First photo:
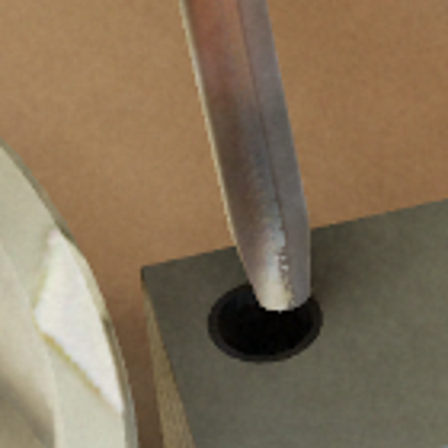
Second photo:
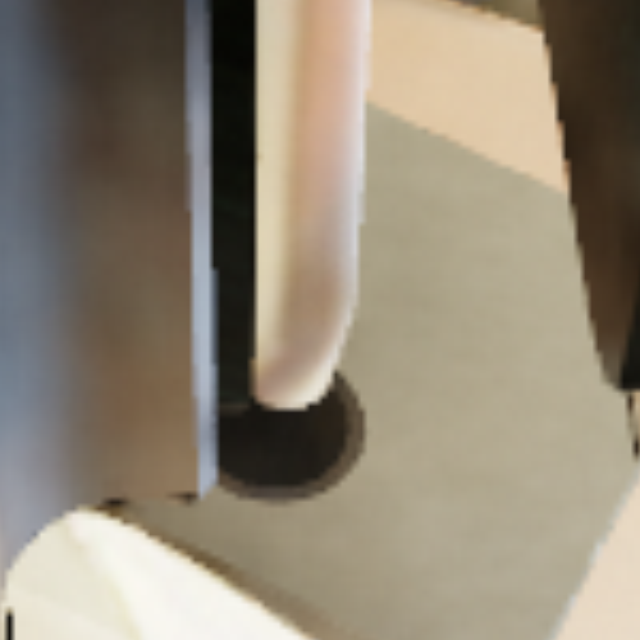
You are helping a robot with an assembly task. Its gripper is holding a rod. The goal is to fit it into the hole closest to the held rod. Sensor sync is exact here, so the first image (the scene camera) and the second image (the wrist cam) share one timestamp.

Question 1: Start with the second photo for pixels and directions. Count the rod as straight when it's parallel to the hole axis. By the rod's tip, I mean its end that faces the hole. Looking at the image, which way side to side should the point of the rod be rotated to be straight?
Left
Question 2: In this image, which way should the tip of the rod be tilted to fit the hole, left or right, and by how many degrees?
Left, 9 degrees
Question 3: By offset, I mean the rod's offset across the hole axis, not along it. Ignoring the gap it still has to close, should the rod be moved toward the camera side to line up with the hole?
Yes
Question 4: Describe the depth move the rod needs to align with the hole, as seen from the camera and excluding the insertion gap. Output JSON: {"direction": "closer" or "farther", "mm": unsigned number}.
{"direction": "closer", "mm": 2}
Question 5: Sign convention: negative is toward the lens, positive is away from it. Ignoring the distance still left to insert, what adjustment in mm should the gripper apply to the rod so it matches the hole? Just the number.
-2
